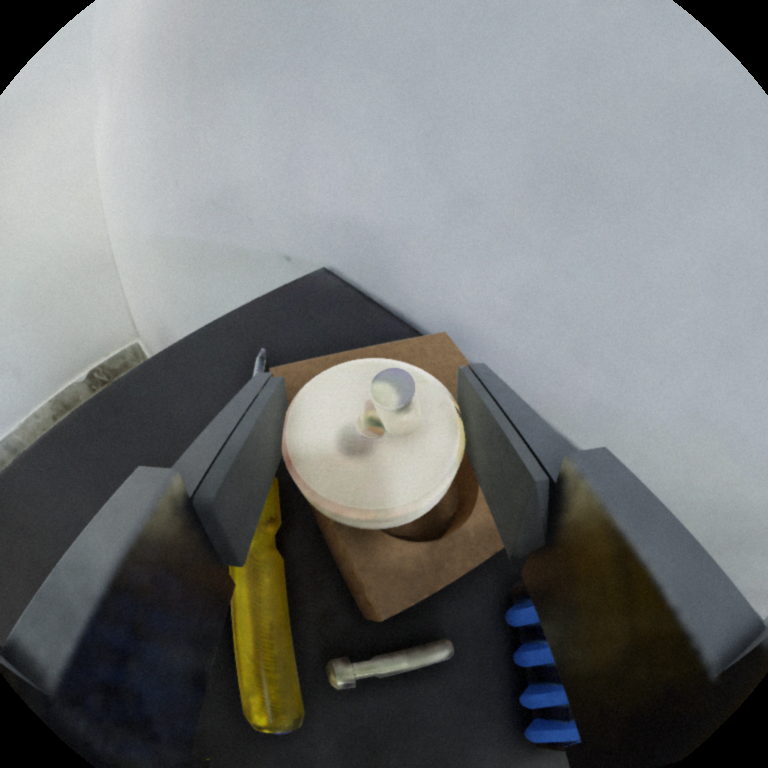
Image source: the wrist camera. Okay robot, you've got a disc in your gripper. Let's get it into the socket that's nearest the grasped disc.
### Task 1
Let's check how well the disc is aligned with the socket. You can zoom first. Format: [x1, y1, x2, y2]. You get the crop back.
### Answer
[140, 240, 560, 660]
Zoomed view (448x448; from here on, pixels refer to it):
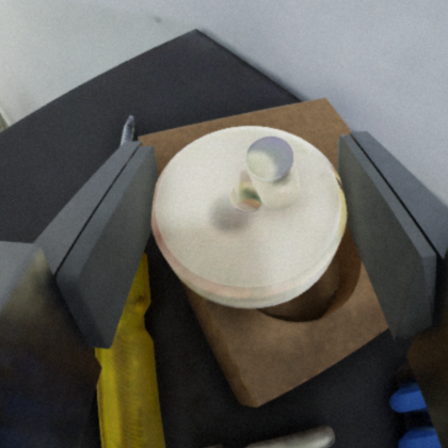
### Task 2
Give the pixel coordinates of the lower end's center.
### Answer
(249, 223)
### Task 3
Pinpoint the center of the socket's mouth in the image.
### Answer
(294, 248)
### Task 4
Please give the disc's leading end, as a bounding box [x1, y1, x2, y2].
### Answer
[163, 154, 336, 310]
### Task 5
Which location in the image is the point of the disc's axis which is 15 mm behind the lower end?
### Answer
(247, 188)
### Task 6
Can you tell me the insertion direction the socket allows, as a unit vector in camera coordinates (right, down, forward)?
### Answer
[-0.24, 0.60, 0.76]
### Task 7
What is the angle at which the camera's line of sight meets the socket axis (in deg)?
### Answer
30
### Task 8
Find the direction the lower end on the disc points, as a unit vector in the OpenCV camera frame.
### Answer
[0.00, 0.62, 0.78]
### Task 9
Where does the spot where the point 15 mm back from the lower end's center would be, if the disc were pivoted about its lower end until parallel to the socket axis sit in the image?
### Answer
(266, 189)
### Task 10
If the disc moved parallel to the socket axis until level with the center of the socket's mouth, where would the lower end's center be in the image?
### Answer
(236, 249)
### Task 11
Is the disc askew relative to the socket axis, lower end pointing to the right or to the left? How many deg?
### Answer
14° right
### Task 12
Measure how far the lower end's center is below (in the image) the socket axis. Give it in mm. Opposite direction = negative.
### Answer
2
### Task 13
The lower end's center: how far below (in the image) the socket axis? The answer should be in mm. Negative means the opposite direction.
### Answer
2
